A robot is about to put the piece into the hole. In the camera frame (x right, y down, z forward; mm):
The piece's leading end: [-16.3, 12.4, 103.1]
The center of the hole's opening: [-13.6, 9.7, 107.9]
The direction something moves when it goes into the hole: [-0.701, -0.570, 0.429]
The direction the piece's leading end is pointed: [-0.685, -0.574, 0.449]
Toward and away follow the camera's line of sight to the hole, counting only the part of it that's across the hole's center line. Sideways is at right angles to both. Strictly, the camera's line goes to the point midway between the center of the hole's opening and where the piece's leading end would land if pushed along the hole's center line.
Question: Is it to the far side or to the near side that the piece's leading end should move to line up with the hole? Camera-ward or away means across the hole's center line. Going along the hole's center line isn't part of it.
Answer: Far side
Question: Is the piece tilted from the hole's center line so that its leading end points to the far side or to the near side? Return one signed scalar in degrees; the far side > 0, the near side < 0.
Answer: 1
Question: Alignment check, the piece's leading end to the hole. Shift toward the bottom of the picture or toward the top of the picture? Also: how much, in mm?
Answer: Up, 5 mm
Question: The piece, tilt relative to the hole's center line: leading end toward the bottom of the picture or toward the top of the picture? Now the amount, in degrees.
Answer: Up, 1°
